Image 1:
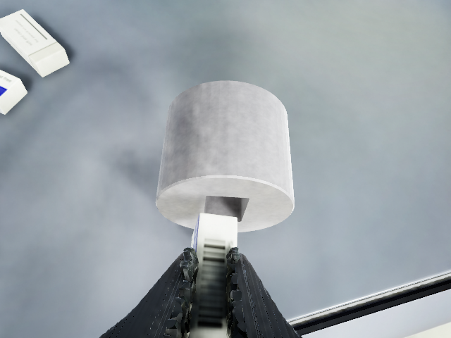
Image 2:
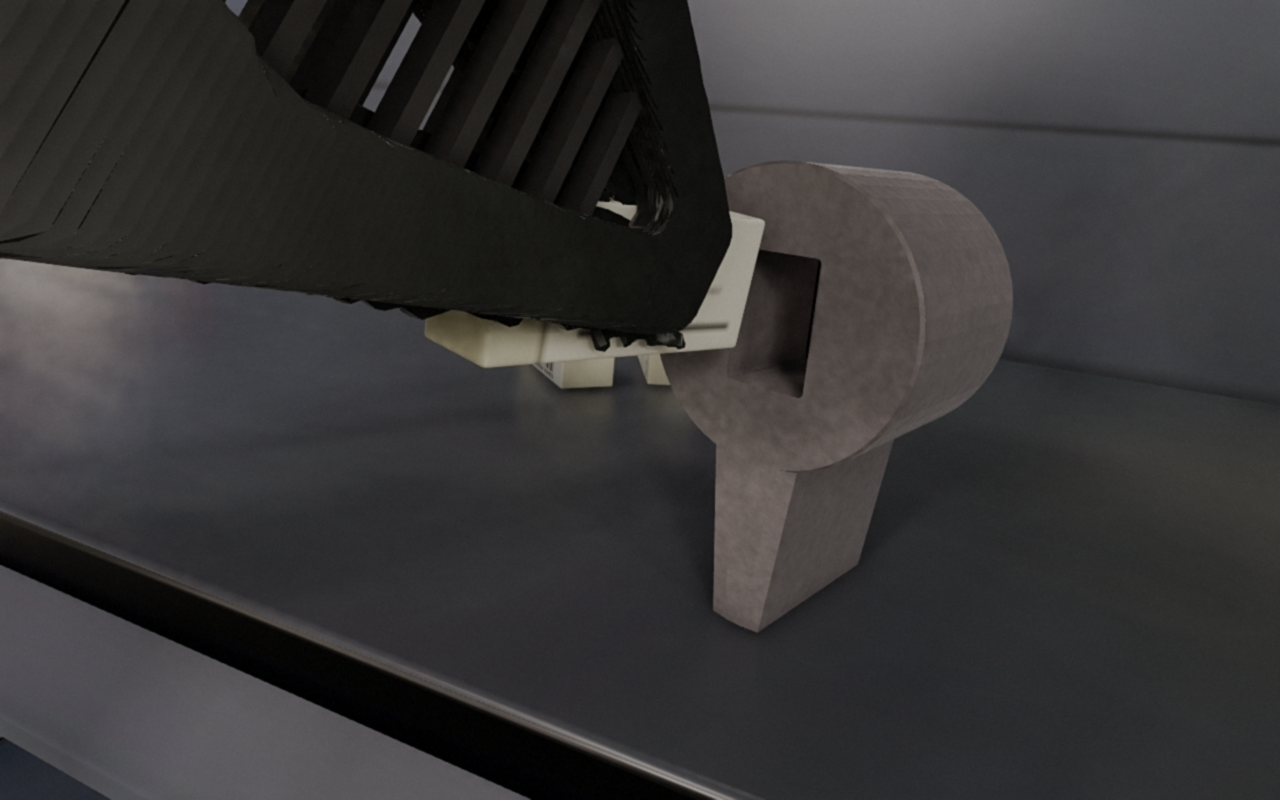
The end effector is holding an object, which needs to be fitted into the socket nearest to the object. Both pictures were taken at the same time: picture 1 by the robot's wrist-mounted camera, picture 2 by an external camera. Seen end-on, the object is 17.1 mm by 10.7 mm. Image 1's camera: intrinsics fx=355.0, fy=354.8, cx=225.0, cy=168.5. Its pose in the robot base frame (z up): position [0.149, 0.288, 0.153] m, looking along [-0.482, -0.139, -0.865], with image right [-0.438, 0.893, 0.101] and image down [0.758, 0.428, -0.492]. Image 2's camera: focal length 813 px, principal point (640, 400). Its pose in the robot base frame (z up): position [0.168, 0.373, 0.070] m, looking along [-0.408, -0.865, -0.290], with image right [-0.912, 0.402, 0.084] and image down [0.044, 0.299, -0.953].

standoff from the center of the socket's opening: 8.4 mm
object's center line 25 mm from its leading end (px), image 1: (207, 318)
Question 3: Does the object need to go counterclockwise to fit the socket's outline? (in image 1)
Yes
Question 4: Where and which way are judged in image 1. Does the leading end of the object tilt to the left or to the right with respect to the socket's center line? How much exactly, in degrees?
right, 1°
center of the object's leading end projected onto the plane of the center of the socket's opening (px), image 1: (214, 200)
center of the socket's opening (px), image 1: (224, 209)
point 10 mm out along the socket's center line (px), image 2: (730, 329)
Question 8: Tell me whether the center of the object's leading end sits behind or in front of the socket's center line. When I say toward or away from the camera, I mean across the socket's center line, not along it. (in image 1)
in front
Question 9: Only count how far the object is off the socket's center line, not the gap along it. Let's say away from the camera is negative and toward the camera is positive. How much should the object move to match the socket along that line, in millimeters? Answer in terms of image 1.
-6.7 mm
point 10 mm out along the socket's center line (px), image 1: (224, 239)
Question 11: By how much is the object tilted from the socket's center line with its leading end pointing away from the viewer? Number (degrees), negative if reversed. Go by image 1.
4
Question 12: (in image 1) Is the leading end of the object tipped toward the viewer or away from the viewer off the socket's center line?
away
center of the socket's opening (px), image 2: (771, 322)
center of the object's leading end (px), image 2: (719, 275)
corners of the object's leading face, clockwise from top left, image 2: (703, 203), (767, 220), (736, 348), (676, 325)
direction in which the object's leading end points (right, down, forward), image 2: [0.67, -0.10, 0.74]
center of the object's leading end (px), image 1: (213, 226)
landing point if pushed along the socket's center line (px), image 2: (754, 272)
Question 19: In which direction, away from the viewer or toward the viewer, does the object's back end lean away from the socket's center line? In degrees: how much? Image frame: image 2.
0°
